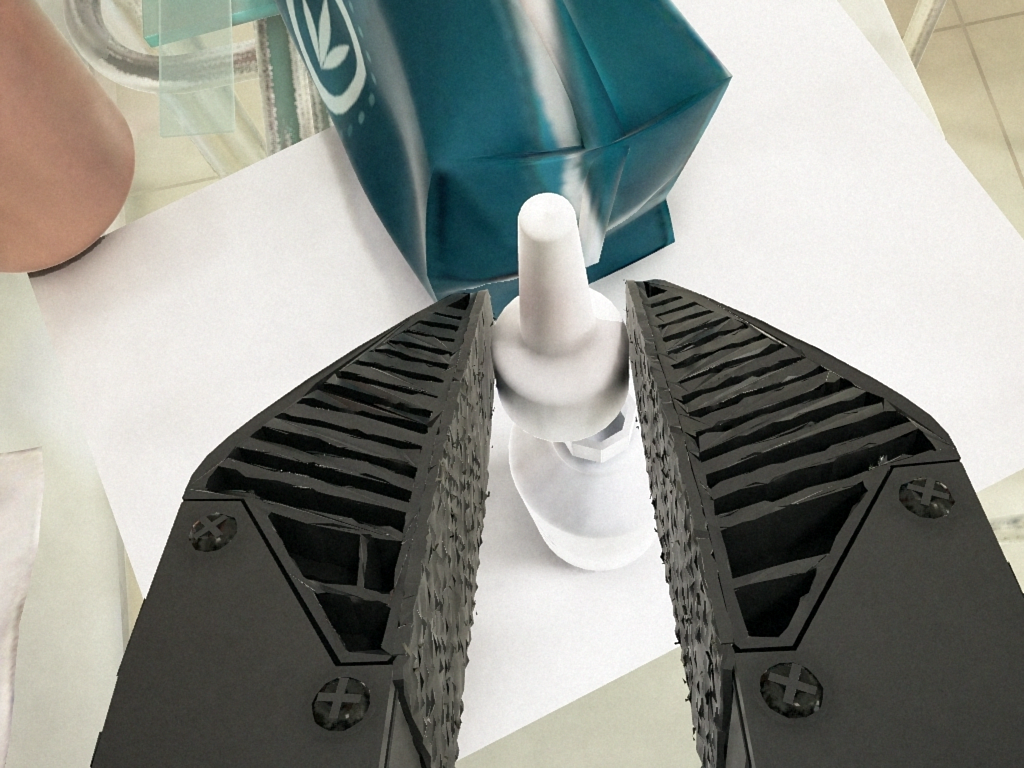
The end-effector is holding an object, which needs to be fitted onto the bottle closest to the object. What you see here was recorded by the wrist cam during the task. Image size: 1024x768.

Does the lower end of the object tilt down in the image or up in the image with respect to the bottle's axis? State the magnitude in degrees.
9° down

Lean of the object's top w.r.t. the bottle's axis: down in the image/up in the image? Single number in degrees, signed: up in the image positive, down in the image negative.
9

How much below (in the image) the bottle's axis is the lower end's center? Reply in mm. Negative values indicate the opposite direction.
3.6

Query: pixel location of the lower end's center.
(563, 384)

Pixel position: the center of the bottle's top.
(595, 410)

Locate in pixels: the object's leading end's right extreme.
(629, 382)

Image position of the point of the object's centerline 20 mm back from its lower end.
(556, 316)

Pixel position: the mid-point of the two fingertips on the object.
(558, 308)

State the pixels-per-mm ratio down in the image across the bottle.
5.4

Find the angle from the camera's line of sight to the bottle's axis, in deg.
15

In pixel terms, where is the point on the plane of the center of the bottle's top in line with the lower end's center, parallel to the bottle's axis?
(569, 430)

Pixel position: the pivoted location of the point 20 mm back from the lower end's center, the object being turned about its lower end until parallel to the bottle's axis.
(556, 339)
